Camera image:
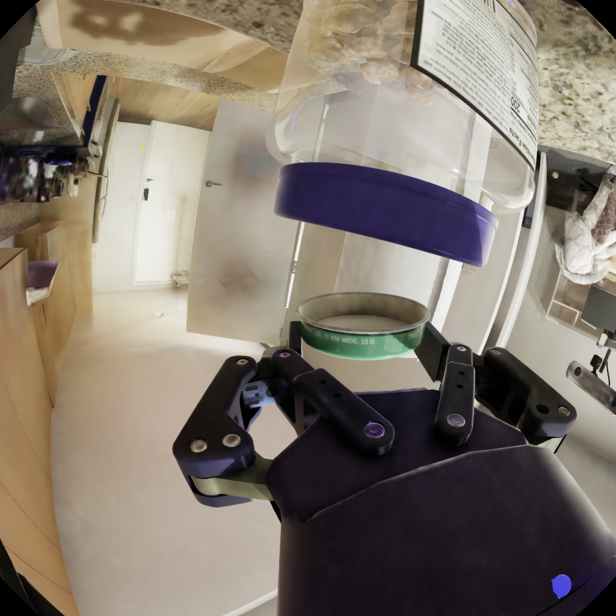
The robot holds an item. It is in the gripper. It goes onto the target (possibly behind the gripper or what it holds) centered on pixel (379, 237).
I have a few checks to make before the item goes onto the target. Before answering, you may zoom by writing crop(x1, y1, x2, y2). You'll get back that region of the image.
crop(160, 130, 530, 500)
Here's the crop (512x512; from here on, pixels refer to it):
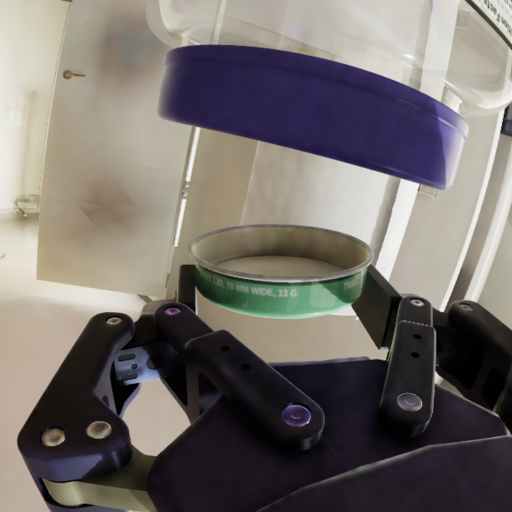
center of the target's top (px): (304, 149)
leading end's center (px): (281, 244)
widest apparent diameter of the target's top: 299 px
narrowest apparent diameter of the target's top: 11 px
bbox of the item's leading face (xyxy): [187, 223, 373, 277]
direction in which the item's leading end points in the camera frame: [-0.02, -0.96, -0.28]
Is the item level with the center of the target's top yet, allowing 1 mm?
no
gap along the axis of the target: 39 mm
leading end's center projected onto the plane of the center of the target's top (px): (304, 149)
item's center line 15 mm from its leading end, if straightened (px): (271, 278)
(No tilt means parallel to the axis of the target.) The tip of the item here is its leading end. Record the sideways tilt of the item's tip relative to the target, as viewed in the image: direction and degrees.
Left, 13°
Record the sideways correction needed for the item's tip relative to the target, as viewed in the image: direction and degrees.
Right, 13°
